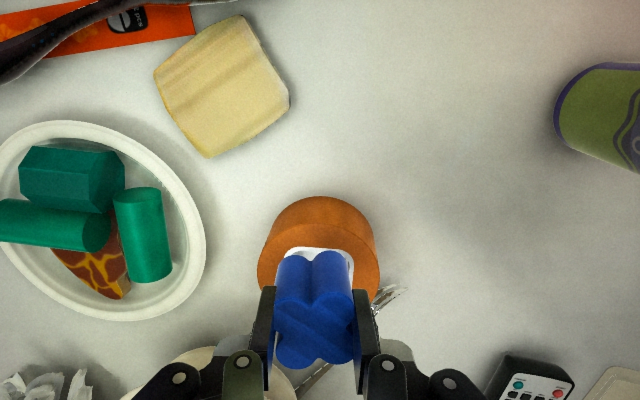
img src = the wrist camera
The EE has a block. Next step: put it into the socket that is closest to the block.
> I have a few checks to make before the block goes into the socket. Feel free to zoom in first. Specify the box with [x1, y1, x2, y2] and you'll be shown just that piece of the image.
[240, 110, 470, 340]
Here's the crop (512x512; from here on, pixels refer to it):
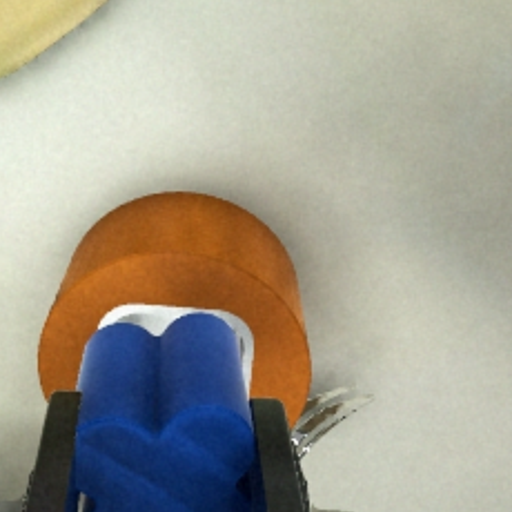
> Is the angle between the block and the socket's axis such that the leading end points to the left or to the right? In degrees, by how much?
Left, 3°
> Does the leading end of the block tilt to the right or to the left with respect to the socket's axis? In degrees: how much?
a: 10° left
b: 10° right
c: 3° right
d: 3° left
d
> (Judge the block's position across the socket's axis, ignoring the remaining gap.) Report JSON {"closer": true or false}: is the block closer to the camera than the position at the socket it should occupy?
{"closer": true}
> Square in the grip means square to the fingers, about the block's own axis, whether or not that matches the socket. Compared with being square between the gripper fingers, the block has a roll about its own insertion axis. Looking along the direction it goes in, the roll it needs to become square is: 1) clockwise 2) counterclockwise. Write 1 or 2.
1
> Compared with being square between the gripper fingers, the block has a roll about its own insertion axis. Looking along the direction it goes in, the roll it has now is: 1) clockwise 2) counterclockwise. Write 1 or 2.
2
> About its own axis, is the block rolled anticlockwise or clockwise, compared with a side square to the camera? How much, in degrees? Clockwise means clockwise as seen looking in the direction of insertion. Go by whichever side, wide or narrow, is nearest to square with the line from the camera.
Anticlockwise, 9°
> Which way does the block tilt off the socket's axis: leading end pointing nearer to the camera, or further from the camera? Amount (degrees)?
Further, 6°
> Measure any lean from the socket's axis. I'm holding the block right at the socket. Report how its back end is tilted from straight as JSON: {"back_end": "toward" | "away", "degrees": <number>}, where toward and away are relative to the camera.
{"back_end": "toward", "degrees": 6}
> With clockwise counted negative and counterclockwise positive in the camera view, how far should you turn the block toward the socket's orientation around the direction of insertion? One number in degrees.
-11°
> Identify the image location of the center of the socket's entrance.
[172, 374]
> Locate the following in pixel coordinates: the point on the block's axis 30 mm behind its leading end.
[165, 465]
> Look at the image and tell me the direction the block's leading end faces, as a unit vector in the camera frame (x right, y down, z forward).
[-0.01, -0.30, 0.95]
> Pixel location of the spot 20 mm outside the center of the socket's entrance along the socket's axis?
[167, 421]
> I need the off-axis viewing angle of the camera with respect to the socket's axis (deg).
36°
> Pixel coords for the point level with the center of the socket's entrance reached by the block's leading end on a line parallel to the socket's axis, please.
[173, 323]
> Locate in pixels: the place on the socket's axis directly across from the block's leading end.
[165, 441]
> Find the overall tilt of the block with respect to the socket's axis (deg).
7°
